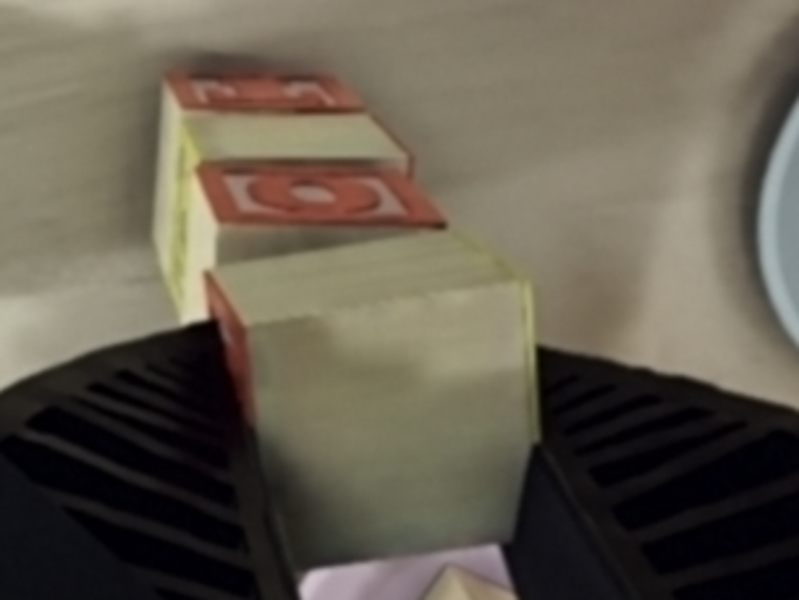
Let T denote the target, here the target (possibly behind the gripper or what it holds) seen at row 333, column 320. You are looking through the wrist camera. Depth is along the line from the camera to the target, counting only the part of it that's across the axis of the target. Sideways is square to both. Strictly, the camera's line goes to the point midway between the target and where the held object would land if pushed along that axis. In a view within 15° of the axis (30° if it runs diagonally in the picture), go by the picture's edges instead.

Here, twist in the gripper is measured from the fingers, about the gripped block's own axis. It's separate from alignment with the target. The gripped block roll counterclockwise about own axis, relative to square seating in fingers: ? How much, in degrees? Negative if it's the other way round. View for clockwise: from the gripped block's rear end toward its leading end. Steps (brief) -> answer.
Across its leading end, its midline runs from [215, 382] to [462, 344]
Square in the fingers, that would run from [215, 358] to [461, 367]
So it's rolled about 11° counterclockwise
Answer: 11

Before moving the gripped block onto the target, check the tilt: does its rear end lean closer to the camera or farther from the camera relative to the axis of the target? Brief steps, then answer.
If it were straight, the gripped block would be seen about 23° from end-on
It's seen about 19° from end-on
Its rear end leans 23 - 19 = 4° closer to the camera, so its leading end points farther from the camera
Answer: closer

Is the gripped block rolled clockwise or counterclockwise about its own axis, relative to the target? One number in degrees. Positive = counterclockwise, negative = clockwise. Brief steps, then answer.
Across its leading end, its midline runs from [215, 382] to [462, 344]
Matched to the target, that would run from [214, 361] to [461, 365]
So it's rolled about 10° counterclockwise
Answer: 10

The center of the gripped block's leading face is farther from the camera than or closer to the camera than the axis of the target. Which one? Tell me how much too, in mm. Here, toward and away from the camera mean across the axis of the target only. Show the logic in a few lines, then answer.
Leading end at [338, 363], target at [320, 333]
Gap along the axis ≈ 11.8 mm
Pushed straight on, it lands at [321, 332]
Its miss has a component of 0.3 px closer to the camera
Scale that way ≈ 7.2 px/mm
Offset = 0.3 / 7.2 = 0.0 mm
Answer: 0.0 mm

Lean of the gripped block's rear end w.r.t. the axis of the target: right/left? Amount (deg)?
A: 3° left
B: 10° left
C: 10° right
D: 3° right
D

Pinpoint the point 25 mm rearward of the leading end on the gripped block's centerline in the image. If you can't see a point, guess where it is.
[385, 422]

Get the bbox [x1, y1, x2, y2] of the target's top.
[197, 216, 450, 444]

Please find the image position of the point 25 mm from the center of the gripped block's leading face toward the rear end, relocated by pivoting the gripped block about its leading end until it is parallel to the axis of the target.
[380, 440]
